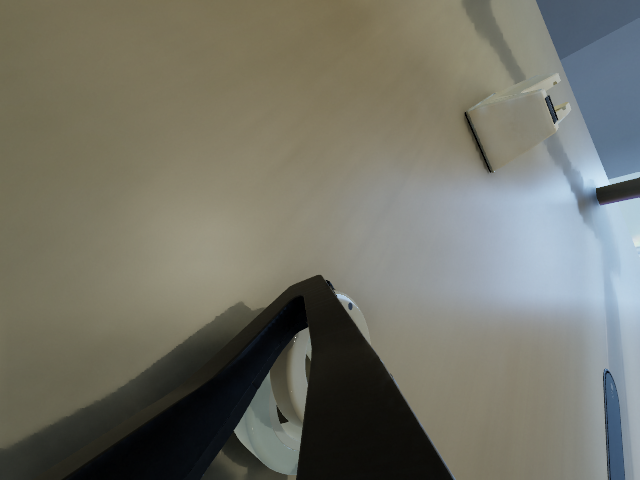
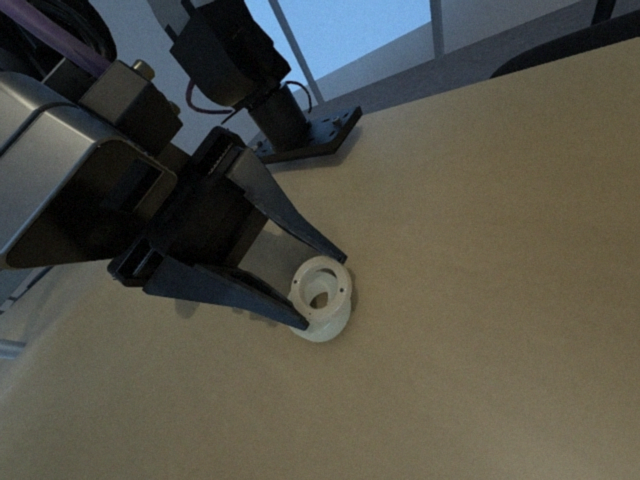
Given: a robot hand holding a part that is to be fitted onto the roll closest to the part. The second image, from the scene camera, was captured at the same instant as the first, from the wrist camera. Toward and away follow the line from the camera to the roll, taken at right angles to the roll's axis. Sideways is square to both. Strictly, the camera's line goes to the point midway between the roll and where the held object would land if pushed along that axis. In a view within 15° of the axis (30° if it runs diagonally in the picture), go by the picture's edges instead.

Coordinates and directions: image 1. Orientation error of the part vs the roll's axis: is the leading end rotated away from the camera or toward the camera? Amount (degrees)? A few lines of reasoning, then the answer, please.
Leading end at (316, 355)
10 mm back along its center line: (342, 358)
If it were straight, that would be at (337, 359)
The difference has a component of 5.3 px away from the camera
At about 2.68 px/mm, that's 5.3 / 2.68 = 2.0 mm
Its back end leans asin(2.0 / 10) = 12° that way, so its leading end points toward the camera
=> toward, 12°
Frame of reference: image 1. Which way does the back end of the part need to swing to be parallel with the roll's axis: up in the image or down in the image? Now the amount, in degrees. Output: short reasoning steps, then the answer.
Leading end at (316, 355)
10 mm back along its center line: (342, 358)
If it were straight, that would be at (337, 359)
The difference has a component of 2.7 px up in the image
At about 3.75 px/mm, that's 2.7 / 3.75 = 0.7 mm
Its back end leans asin(0.7 / 10) = 4° that way, so its leading end points down in the image
=> down, 4°
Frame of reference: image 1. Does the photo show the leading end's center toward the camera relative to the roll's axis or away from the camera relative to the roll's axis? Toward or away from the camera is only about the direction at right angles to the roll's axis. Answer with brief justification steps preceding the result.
Image 1: leading end at (316, 355), roll at (312, 393)
Image 2: leading end at (323, 288), roll at (310, 300)
Let g be the gap along the axis, d the offset away from image 1's camera, and s the offset downward in image 1
s ≈ -10.9 mm
In image 1 it looks -2.3 mm out along the axis: 0.62 g + 0.78 d + 0.07 s = -2.3
In image 2 it looks -2.4 mm out along the axis: 0.63 g - 0.32 d + 0.7 s = -2.4
Solving: g = 5.2 mm, d = -6.1 mm
=> toward
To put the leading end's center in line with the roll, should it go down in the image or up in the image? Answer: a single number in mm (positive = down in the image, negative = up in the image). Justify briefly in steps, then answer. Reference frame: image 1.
Leading end at (316, 355), roll at (312, 393)
Gap along the axis ≈ 5.2 mm
Pushed straight on, it lands at (307, 353)
Its miss has a component of 37.4 px up in the image
Scale that way ≈ 3.42 px/mm
Offset = 37.4 / 3.42 = 10.9 mm
=> 10.9
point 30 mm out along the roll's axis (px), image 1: (386, 422)
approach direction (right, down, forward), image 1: [-0.60, 0.19, 0.78]
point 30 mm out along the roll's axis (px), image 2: (282, 280)
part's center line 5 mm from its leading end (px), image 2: (319, 286)
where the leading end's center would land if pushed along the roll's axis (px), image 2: (326, 292)
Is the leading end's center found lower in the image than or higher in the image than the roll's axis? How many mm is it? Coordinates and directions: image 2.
higher, 10.5 mm
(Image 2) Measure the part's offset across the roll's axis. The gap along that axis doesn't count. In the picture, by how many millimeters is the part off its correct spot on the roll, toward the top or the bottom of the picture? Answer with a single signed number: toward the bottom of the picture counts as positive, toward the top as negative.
-10.5 mm
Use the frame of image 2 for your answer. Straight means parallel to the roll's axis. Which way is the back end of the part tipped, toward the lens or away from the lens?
Toward the lens
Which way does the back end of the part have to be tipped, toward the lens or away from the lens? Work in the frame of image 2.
Away from the lens
